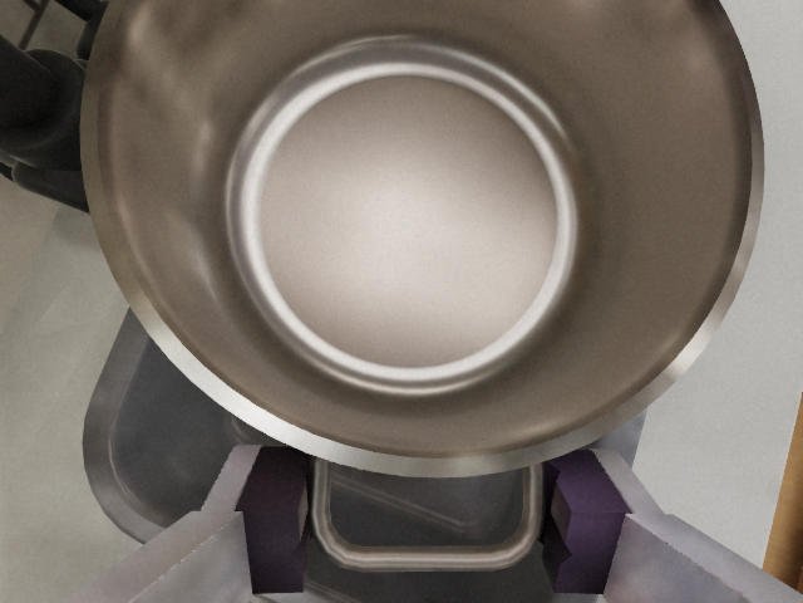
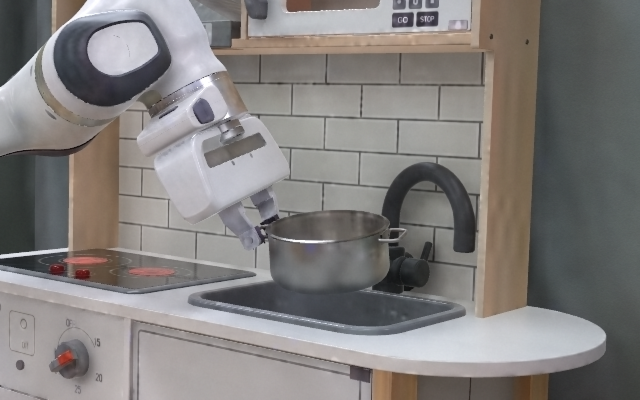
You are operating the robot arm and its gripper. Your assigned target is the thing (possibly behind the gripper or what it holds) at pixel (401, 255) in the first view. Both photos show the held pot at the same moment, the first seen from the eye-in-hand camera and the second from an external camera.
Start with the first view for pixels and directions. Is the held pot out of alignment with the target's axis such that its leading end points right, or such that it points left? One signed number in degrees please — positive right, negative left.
-9
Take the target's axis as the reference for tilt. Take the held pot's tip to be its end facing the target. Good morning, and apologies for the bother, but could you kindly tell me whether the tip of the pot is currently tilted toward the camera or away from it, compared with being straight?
Away
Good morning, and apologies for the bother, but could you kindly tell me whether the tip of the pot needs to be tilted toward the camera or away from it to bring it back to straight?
Toward
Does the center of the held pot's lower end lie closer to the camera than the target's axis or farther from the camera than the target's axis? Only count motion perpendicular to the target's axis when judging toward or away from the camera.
Farther
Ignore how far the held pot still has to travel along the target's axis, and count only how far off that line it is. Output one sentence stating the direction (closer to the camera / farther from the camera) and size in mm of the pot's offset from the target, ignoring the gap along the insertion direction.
The pot is 4.0 mm farther from the camera.
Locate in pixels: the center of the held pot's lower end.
(411, 217)
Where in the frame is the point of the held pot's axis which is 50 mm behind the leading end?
(438, 134)
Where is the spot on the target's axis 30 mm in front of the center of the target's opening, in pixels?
(391, 227)
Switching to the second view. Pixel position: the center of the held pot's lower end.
(330, 279)
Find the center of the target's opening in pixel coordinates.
(326, 301)
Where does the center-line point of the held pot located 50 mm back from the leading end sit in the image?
(327, 230)
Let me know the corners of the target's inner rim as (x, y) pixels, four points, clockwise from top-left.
(187, 296), (289, 279), (465, 305), (373, 329)
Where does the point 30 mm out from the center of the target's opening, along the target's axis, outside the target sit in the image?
(327, 271)
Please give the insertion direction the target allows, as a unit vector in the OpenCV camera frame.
[-0.03, 1.00, 0.08]
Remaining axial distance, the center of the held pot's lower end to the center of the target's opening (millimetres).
22.9 mm
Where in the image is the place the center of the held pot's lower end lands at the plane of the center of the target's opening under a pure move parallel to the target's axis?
(329, 302)
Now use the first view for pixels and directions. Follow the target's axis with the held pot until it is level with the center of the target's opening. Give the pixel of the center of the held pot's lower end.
(416, 239)
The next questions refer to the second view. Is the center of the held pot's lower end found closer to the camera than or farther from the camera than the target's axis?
Closer
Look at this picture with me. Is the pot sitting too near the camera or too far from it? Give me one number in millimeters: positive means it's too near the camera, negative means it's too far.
+6.6 mm
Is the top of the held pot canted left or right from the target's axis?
Left
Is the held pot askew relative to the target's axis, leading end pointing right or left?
Right
